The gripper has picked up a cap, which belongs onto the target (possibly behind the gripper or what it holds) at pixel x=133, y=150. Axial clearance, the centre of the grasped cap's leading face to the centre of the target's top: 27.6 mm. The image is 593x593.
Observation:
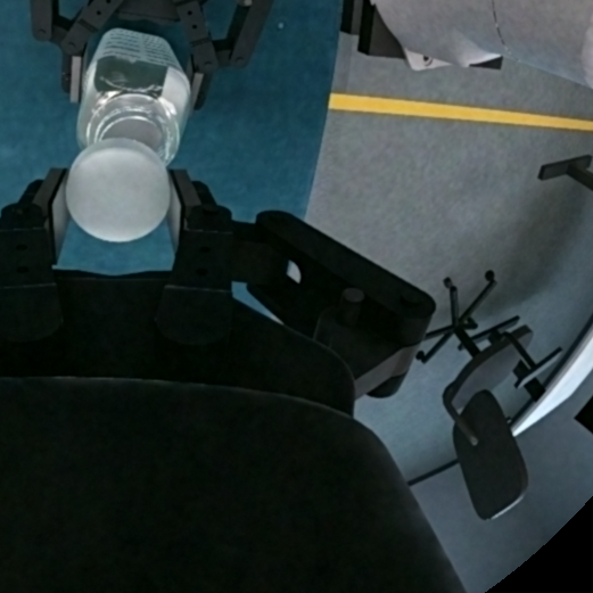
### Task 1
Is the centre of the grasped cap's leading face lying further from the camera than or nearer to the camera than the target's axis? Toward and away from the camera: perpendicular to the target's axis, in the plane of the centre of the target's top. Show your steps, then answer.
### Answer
Leading end at (118, 185), target at (133, 150)
Gap along the axis ≈ 27.6 mm
Pushed straight on, it lands at (119, 155)
Its miss has a component of 5.3 px further from the camera
Scale that way ≈ 2.02 px/mm
Offset = 5.3 / 2.02 = 2.6 mm
=> further
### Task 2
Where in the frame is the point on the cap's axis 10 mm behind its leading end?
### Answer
(117, 196)
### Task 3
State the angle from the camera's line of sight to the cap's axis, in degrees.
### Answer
24
